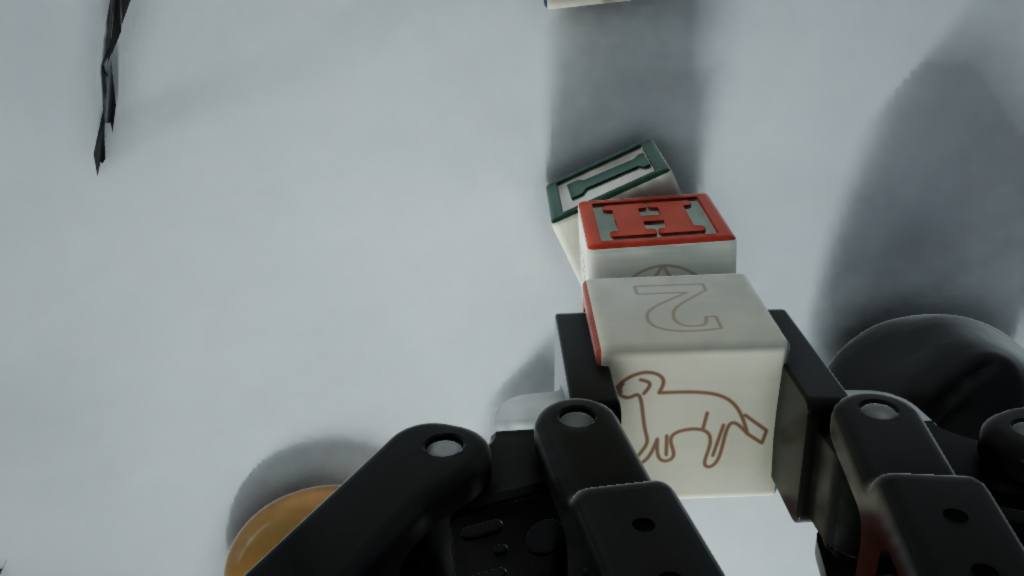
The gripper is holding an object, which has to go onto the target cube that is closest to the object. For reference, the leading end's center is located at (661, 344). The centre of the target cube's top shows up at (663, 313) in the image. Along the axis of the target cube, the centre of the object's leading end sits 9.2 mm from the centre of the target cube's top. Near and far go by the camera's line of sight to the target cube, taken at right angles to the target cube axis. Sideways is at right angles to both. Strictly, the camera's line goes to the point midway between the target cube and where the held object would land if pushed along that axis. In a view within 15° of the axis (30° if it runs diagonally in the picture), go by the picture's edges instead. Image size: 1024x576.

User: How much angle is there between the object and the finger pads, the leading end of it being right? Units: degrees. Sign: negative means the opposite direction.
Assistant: 0.2
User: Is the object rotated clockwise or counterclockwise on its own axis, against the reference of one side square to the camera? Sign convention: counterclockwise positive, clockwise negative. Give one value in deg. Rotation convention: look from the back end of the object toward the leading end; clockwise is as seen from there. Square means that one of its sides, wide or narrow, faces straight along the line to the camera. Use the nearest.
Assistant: -20.0
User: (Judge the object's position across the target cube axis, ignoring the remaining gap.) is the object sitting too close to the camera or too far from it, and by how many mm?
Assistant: too far from the camera, 2 mm
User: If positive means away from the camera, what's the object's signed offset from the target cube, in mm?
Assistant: +2 mm
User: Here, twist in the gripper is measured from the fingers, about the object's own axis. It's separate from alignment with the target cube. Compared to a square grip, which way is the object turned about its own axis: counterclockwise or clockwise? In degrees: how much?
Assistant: counterclockwise, 0.9 deg
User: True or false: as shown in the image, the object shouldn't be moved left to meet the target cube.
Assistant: True
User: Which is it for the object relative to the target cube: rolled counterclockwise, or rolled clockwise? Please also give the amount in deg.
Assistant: clockwise, 2.1 deg
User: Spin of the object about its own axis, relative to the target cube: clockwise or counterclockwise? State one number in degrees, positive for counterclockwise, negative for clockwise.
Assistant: -2.1
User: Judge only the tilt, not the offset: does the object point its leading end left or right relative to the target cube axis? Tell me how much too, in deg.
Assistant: left, 0.9 deg
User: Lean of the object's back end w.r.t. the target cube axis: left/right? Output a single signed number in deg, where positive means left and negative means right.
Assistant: -0.9
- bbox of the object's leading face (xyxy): [581, 270, 745, 414]
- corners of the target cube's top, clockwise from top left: (586, 247), (738, 236), (735, 375), (592, 385)
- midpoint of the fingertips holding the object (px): (666, 360)
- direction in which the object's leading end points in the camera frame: [-0.02, -0.38, 0.92]
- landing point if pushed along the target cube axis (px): (654, 324)
